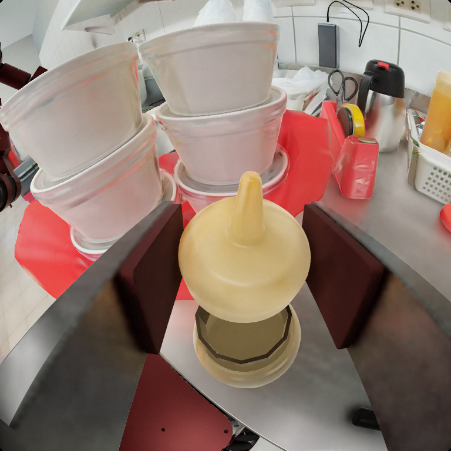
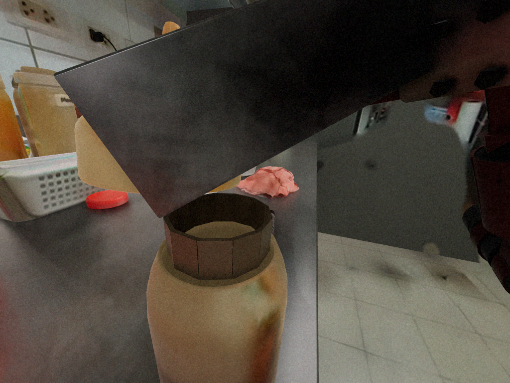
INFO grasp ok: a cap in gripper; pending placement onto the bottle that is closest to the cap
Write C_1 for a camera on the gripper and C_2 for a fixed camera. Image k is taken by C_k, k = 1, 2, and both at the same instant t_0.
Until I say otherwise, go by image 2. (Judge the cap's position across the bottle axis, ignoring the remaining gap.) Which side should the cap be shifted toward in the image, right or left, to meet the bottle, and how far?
Right, 14.9 mm
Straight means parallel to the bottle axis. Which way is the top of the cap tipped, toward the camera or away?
away
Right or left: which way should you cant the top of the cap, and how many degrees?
Left, 5 degrees
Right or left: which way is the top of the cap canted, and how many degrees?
Right, 5 degrees
